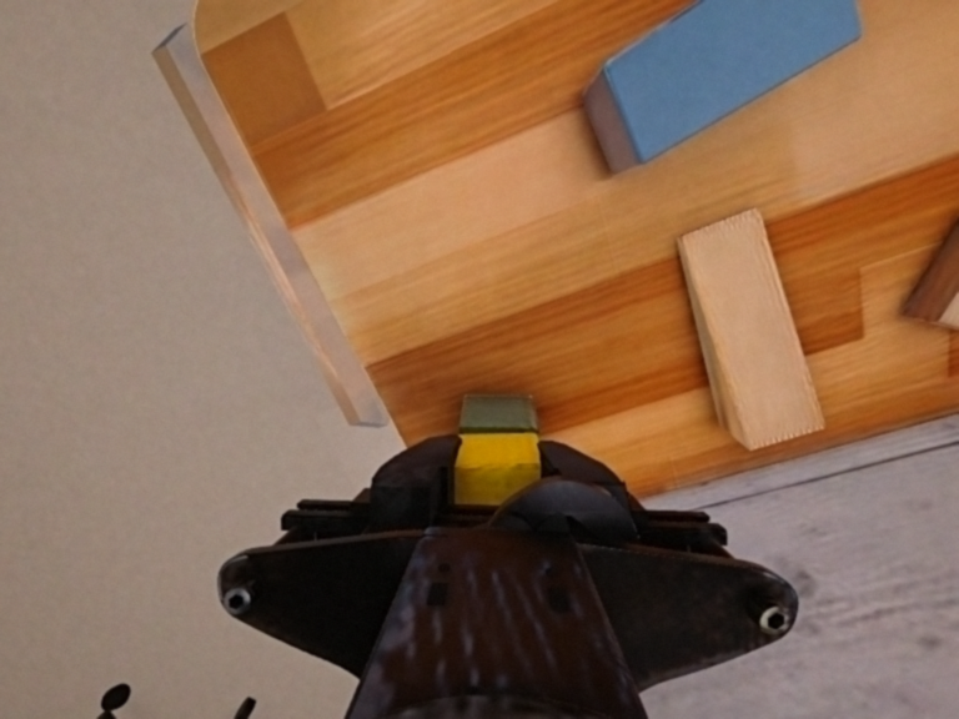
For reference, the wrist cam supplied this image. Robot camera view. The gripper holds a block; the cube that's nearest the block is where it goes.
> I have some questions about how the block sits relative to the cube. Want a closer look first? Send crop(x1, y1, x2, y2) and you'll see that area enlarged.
crop(450, 390, 640, 580)
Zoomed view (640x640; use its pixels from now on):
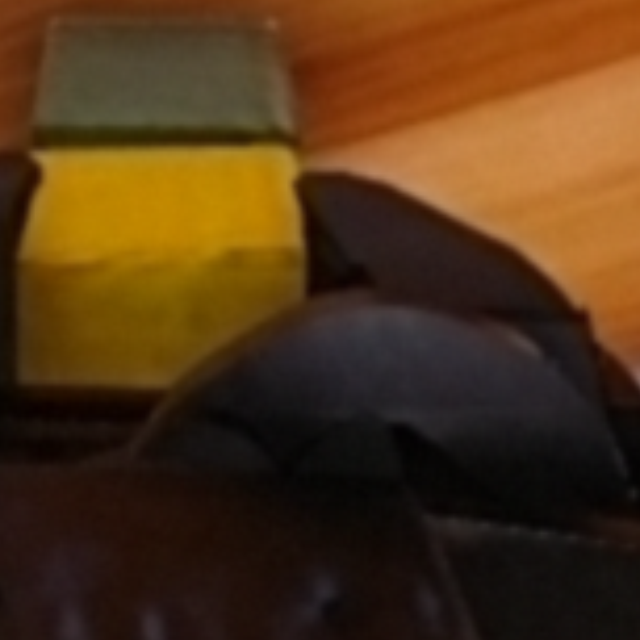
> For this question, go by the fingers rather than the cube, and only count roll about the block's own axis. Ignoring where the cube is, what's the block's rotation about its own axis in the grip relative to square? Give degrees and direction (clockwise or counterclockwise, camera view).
2° counterclockwise
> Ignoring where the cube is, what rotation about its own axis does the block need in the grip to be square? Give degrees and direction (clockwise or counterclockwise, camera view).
2° clockwise
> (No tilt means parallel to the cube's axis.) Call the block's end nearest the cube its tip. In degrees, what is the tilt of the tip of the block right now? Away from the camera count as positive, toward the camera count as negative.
+11°
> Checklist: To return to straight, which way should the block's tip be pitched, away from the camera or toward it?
The tip should be pitched 11° toward the camera.
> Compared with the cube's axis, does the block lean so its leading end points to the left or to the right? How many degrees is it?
0 deg
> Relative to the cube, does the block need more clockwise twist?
Yes.
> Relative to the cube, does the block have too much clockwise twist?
No.
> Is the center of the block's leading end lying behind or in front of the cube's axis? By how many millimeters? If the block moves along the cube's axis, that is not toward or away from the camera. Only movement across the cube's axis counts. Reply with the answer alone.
0.0 mm
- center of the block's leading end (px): (162,270)
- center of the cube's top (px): (165,238)
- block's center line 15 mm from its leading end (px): (162,336)
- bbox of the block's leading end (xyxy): [25, 140, 296, 395]
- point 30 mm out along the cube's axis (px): (172,428)
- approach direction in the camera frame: [0.03, -0.33, 0.94]
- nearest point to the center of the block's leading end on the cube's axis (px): (166,270)
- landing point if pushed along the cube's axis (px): (161,238)
